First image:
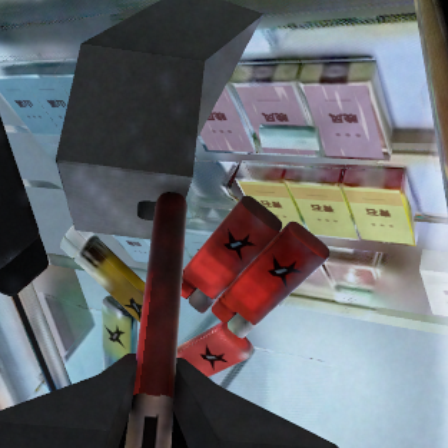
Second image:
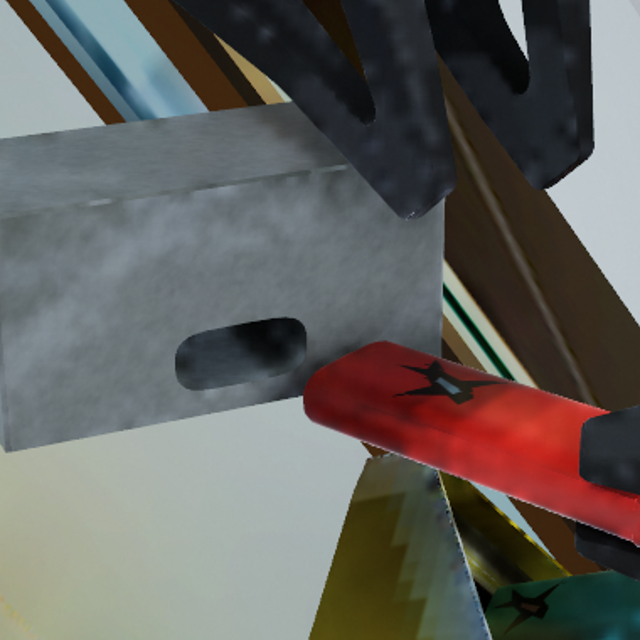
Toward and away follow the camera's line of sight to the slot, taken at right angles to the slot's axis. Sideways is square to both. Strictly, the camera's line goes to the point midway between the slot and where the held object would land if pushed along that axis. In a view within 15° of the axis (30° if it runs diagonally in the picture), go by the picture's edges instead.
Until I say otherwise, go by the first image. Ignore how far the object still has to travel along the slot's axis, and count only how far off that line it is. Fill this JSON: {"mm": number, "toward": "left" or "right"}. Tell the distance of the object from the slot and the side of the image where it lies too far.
{"mm": 6, "toward": "right"}
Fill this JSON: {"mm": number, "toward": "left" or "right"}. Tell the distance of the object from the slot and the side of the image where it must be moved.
{"mm": 6, "toward": "left"}
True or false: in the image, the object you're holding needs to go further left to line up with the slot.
True
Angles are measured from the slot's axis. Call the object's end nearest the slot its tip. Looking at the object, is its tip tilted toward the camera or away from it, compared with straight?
away
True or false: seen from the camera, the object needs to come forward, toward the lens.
False
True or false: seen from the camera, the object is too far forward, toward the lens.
True
